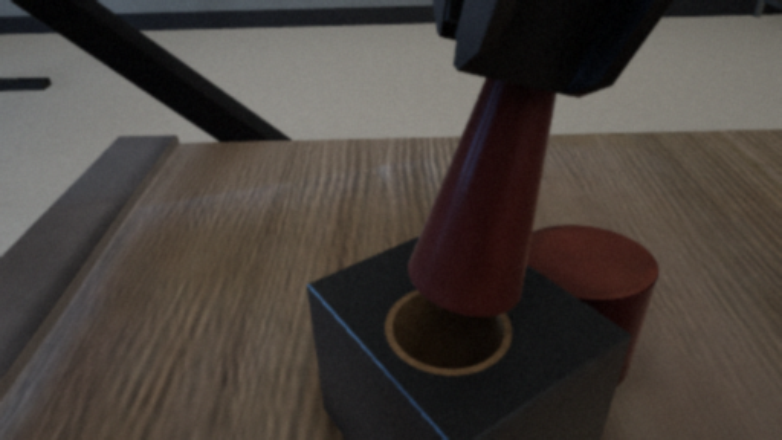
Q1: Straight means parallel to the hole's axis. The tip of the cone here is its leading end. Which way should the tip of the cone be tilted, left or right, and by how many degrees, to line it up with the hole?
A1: Right, 10 degrees
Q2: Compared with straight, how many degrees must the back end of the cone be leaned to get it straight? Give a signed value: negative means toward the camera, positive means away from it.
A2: -3°
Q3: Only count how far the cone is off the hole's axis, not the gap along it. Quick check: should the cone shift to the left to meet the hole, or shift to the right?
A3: It should shift to the left.
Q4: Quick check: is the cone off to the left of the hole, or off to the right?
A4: It's off to the right.
